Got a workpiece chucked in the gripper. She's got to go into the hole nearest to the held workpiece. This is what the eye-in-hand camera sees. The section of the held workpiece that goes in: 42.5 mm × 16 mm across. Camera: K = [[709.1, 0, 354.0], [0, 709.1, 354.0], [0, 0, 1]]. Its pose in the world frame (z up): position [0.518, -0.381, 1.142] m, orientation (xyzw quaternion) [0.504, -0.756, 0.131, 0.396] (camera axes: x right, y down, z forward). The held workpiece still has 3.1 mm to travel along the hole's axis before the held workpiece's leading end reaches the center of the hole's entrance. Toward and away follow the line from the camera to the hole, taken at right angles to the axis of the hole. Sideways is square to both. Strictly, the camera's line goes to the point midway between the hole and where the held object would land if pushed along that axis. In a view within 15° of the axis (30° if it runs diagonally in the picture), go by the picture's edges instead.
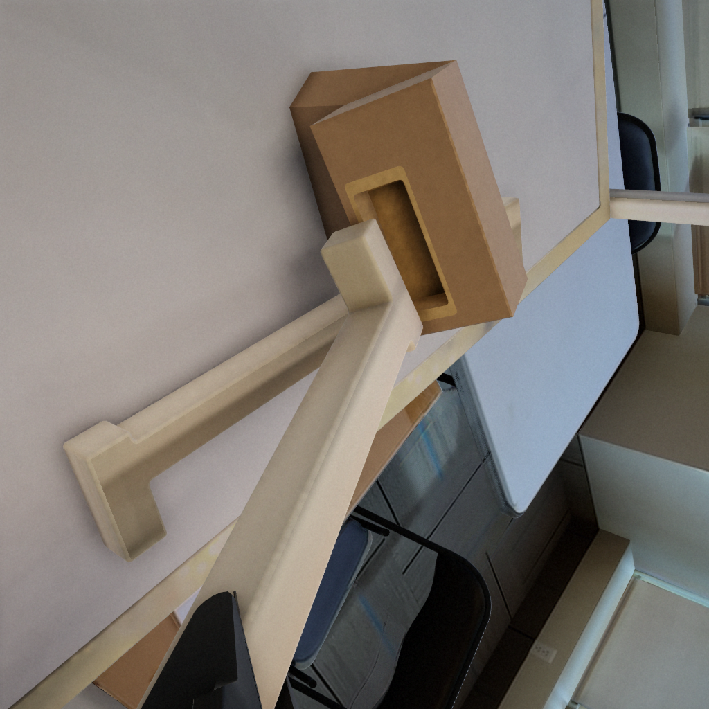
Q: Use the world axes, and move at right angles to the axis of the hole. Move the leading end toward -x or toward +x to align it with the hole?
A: +x

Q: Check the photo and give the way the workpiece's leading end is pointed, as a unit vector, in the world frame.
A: [0.03, -0.89, -0.45]

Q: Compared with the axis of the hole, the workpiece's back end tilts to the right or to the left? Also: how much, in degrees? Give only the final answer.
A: 6° right

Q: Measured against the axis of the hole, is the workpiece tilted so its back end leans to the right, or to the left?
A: right

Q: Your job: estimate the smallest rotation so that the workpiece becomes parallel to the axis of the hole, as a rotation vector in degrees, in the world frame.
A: [-6, 1, -2]

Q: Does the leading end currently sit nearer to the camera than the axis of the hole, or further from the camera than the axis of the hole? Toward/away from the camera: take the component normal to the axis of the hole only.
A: further

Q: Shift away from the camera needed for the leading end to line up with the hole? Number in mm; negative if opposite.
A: -12.3

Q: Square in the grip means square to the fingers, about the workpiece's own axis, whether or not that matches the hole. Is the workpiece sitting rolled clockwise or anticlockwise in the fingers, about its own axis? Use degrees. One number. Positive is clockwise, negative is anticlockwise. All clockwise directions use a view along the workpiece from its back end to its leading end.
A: 1
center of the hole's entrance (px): [401, 250]
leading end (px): [379, 280]
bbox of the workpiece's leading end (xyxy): [332, 216, 424, 338]
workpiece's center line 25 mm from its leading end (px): [361, 316]
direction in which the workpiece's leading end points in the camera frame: [0.25, -0.53, 0.81]
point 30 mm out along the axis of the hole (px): [371, 289]
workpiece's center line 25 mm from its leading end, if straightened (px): [353, 313]
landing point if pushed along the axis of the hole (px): [382, 276]
